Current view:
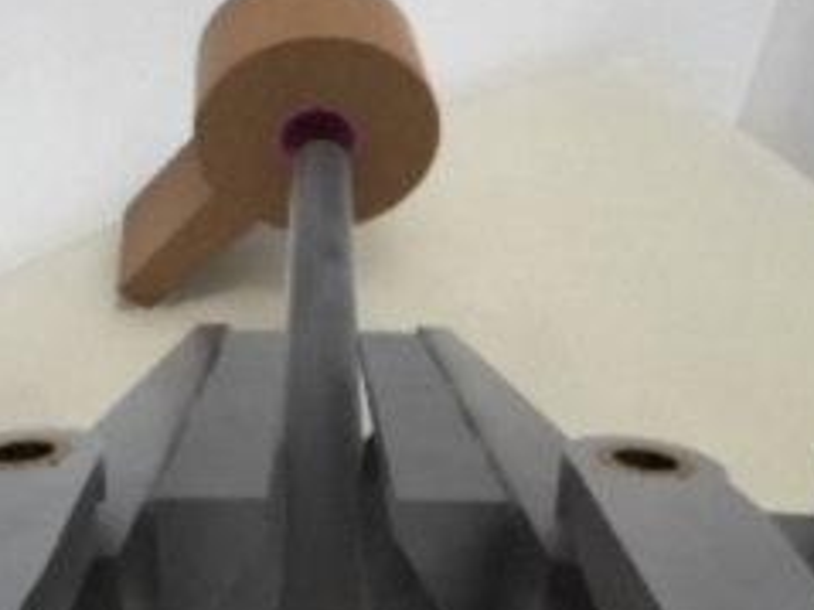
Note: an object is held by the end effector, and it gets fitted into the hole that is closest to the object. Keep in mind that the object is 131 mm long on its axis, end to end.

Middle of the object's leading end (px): [321, 161]
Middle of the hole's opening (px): [317, 140]
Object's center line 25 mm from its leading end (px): [321, 216]
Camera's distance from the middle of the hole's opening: 20.7 cm
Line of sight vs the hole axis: 34°
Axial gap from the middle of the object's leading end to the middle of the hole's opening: 7 mm
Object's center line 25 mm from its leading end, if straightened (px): [331, 236]
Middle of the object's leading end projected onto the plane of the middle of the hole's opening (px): [318, 141]
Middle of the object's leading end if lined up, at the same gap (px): [320, 160]

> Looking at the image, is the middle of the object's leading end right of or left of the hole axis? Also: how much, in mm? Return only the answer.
0 mm

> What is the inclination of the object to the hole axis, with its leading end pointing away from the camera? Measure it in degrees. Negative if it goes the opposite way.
11

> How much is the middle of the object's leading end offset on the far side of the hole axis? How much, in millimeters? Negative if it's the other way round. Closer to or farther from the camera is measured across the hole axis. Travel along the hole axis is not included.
0

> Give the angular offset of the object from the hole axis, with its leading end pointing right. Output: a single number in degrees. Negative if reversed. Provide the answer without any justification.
3

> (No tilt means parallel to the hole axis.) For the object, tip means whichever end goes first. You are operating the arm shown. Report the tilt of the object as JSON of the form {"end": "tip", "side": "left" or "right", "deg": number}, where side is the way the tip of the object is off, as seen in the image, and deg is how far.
{"end": "tip", "side": "right", "deg": 3}
